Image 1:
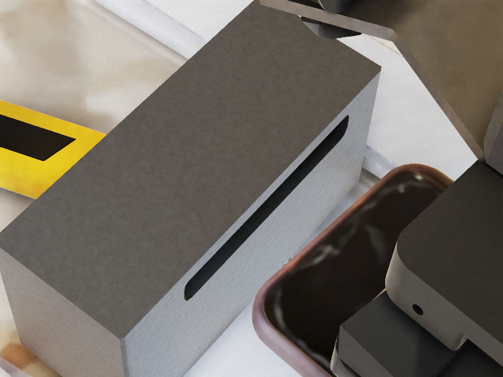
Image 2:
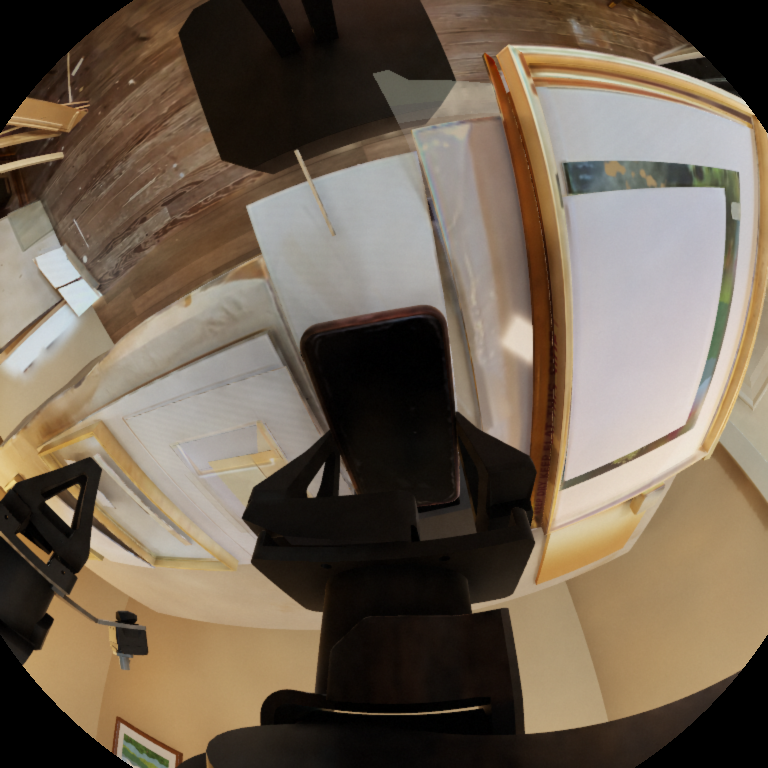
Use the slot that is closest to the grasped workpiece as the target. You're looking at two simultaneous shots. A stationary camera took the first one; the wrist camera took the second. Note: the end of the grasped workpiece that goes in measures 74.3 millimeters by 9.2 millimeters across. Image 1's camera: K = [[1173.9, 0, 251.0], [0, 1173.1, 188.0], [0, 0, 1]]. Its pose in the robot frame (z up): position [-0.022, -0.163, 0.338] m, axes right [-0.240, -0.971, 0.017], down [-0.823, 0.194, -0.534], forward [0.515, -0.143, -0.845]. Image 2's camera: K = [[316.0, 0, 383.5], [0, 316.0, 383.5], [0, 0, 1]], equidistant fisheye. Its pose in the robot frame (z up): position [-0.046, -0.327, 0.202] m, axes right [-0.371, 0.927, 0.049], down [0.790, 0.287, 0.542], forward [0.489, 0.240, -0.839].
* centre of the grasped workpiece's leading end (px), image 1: (326, 230)
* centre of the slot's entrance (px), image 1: (270, 205)
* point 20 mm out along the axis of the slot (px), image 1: (326, 243)
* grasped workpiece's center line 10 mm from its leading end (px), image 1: (354, 252)
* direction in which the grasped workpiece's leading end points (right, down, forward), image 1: [-0.73, -0.59, 0.35]
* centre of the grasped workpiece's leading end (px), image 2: (411, 503)
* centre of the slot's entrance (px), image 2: (414, 508)
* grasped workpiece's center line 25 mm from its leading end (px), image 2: (407, 484)
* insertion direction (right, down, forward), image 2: [0.27, 0.80, 0.53]
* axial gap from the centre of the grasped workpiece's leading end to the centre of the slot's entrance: 20.1 mm
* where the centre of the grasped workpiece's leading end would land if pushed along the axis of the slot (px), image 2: (416, 516)
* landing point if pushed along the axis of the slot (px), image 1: (268, 191)
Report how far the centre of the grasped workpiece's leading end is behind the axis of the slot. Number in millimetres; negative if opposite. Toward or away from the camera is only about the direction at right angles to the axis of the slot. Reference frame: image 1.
-8.3
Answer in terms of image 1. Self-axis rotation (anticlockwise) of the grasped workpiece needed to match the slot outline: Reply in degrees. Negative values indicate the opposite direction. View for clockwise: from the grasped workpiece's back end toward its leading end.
3
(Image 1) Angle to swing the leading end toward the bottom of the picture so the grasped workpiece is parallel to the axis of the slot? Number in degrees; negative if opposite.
4
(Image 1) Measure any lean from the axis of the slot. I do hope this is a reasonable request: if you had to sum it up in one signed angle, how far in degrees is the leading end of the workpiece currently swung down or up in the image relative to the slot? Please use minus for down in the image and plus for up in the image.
+4°
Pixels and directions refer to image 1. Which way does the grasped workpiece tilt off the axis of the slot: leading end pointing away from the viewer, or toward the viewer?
away
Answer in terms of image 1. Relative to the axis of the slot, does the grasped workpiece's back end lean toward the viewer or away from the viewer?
toward
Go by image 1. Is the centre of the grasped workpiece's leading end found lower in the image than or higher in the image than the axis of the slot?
higher
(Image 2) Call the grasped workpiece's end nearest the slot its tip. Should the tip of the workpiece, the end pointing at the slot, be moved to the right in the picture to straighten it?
Yes
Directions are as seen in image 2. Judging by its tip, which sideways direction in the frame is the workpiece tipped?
Left
